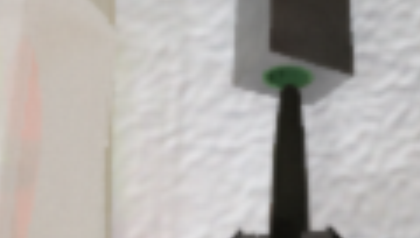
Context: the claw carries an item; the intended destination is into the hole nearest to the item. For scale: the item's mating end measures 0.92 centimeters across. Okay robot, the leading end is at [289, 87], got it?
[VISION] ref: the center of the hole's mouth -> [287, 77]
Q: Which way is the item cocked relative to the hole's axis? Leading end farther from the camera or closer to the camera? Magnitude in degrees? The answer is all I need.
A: 0°
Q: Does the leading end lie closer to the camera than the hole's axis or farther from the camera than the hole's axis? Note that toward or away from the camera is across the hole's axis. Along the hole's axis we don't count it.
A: Closer
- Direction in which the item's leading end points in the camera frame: [-0.04, -0.88, 0.47]
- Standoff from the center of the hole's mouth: 4.3 mm
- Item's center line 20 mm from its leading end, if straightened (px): [290, 164]
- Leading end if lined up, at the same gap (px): [287, 93]
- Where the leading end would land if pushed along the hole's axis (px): [289, 72]
